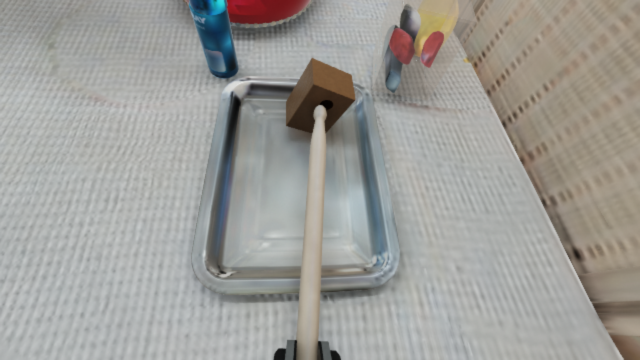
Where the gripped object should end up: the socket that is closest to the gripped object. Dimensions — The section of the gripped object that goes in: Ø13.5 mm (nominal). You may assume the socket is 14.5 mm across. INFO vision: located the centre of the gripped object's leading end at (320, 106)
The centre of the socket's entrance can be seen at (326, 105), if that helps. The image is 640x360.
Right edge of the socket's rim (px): (333, 104)
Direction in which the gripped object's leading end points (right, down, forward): [0.04, -0.90, 0.44]
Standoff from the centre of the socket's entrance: 0.0017 m
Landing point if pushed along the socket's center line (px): (320, 105)

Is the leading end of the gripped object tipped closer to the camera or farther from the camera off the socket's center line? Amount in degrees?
1° closer

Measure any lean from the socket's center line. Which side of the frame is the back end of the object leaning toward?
Left
